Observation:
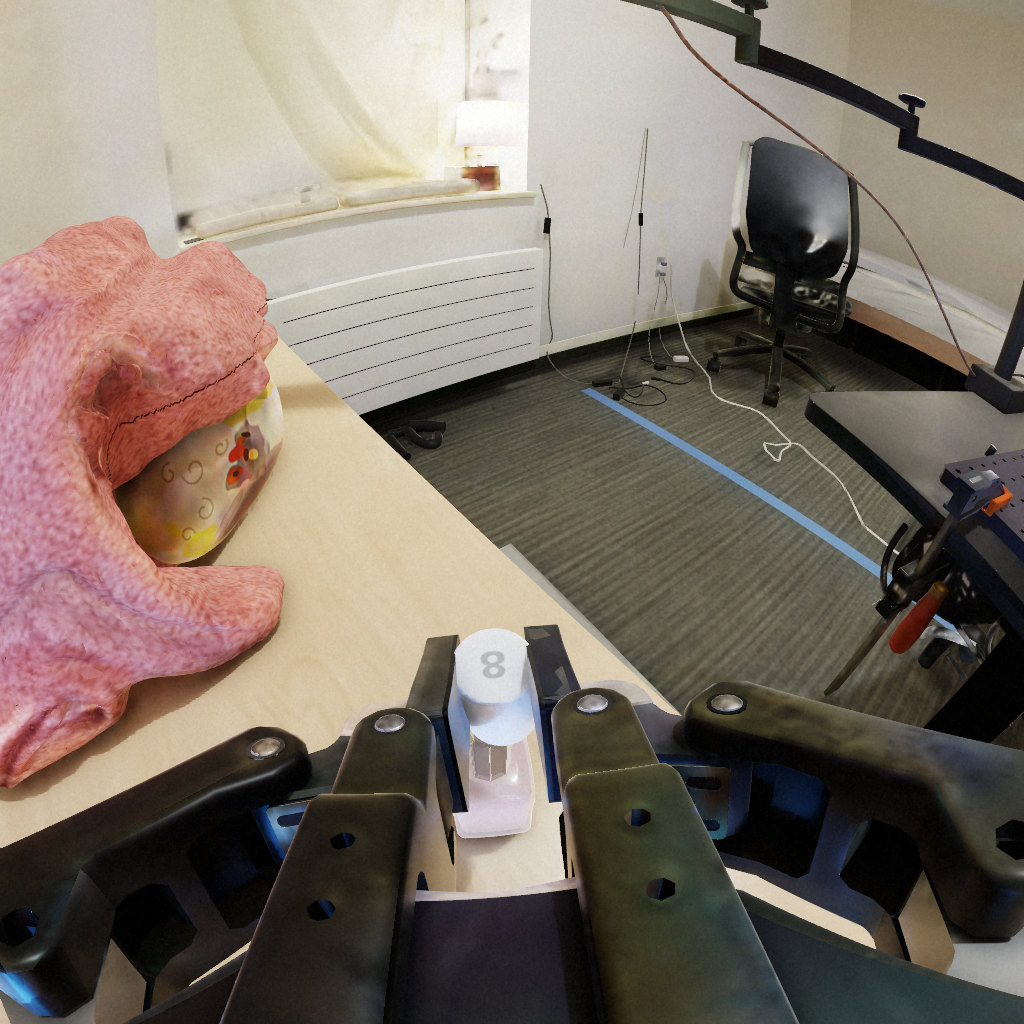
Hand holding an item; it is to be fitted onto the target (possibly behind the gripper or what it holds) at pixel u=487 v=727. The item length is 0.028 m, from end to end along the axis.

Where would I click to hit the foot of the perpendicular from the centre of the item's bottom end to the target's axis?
(485,697)
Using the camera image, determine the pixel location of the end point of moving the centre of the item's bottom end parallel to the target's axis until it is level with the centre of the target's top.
(501,740)
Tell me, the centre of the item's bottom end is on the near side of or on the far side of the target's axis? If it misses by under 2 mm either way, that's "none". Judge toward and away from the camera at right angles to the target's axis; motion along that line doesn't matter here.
Near side
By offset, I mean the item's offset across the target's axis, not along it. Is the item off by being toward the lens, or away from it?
Toward the lens, 4.1 mm.
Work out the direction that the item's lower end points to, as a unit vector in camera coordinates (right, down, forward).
[0.05, 0.66, 0.75]
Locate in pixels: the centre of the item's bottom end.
(501,711)
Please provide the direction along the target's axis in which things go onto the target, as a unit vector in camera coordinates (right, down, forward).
[-0.02, 0.77, 0.63]
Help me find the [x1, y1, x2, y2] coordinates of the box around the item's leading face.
[465, 678, 538, 745]
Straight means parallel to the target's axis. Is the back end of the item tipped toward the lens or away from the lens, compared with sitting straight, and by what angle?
Toward the lens, 9.1°
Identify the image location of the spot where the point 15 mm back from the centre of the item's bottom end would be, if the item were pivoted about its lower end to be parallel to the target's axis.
(501,678)
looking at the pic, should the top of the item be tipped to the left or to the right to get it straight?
right
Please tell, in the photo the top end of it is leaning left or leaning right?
left
